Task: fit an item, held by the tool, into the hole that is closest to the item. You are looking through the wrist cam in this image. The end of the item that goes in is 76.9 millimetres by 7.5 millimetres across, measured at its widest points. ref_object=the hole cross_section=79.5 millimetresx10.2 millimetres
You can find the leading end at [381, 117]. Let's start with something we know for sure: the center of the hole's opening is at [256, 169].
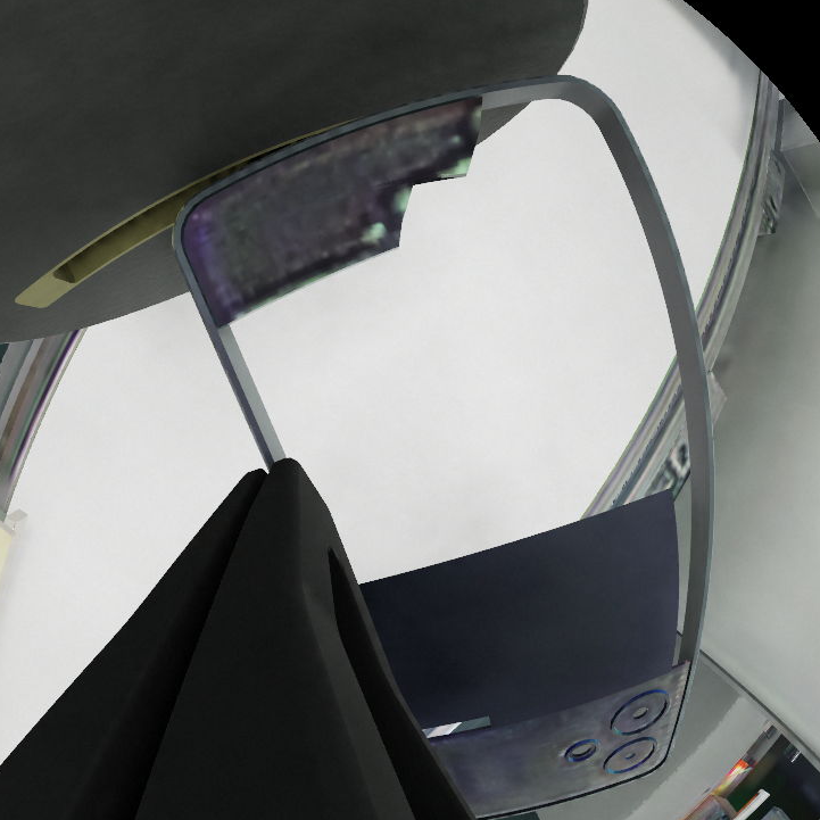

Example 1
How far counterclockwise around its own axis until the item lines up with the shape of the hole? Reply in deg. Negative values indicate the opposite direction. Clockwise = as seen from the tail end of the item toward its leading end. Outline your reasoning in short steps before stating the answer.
Across its leading end, its midline runs from [184, 206] to [571, 78]
Matched to the hole, that would run from [164, 190] to [552, 99]
So it's rolled about 14° counterclockwise
So: -14
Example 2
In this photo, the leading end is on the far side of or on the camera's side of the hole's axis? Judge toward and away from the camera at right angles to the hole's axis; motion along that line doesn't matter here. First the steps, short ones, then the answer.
Leading end at [381, 117], hole at [256, 169]
Gap along the axis ≈ 4.4 mm
Pushed straight in, it lands at [367, 97]
Its miss has a component of 16.4 px towards the camera
Scale that way ≈ 2.61 px/mm
Offset = 16.4 / 2.61 = 6.3 mm
So: Camera's side
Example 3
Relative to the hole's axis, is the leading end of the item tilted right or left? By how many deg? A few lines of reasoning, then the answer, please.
Leading end at [381, 117]
50 mm back along its center line: [505, 413]
If it were straight, that would be at [519, 406]
The difference has a component of 17.0 px left
At about 6.19 px/mm, that's 17.0 / 6.19 = 2.7 mm
Its tail end leans asin(2.7 / 50) = 3° that way, so its leading end points right
So: Right, 3 degrees
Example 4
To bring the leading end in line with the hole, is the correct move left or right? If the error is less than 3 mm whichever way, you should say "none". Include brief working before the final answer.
Leading end at [381, 117], hole at [256, 169]
Gap along the axis ≈ 4.4 mm
Pushed straight in, it lands at [367, 97]
Its miss has a component of 134.2 px right
Scale that way ≈ 6.05 px/mm
Offset = 134.2 / 6.05 = 22.2 mm
So: Left
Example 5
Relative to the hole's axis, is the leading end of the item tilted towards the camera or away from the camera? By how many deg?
Away, 1 degree
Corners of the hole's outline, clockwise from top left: [48, 275], [460, 98], [443, 123], [74, 283]
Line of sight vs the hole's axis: 64 degrees
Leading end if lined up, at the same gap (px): [267, 188]
